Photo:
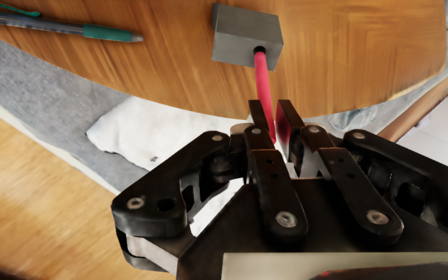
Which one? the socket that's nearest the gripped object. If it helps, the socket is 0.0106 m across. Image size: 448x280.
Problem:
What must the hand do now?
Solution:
Shift the gripped object 2.4 mm toward the viewer. Then push it straight in.

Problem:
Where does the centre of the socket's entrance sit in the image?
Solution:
(259, 51)

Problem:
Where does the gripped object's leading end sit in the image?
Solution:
(259, 55)

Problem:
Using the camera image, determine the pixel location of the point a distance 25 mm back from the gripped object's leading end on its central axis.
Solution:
(261, 72)

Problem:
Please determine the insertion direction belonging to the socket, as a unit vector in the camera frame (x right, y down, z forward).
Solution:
[0.04, -0.74, 0.67]

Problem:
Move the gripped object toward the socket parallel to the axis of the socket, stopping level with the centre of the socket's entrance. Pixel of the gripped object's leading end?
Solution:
(259, 54)
